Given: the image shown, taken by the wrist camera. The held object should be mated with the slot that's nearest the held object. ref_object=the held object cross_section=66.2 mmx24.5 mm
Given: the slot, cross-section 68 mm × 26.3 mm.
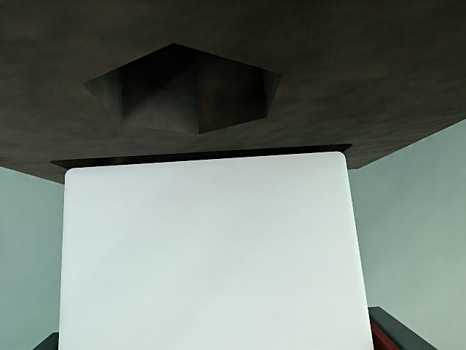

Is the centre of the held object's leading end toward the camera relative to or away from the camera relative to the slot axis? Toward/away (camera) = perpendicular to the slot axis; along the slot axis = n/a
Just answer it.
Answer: away
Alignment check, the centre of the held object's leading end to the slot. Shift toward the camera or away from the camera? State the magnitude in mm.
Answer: 3 mm toward
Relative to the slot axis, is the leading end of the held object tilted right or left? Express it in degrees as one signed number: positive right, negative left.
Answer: 0
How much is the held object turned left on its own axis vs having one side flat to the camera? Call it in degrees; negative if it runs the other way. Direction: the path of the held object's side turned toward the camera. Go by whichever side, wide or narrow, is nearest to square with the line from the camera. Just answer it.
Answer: 2
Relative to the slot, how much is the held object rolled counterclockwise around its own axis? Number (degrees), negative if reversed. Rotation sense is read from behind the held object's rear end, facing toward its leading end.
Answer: 0
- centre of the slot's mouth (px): (207, 164)
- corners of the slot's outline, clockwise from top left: (45, 160), (355, 143), (319, 167), (97, 181)
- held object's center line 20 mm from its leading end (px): (214, 244)
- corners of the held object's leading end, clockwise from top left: (62, 167), (346, 149), (315, 170), (105, 184)
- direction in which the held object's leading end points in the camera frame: [-0.07, -0.98, 0.19]
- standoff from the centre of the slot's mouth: 0 mm
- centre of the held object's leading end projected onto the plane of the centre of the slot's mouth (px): (209, 167)
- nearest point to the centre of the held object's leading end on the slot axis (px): (207, 166)
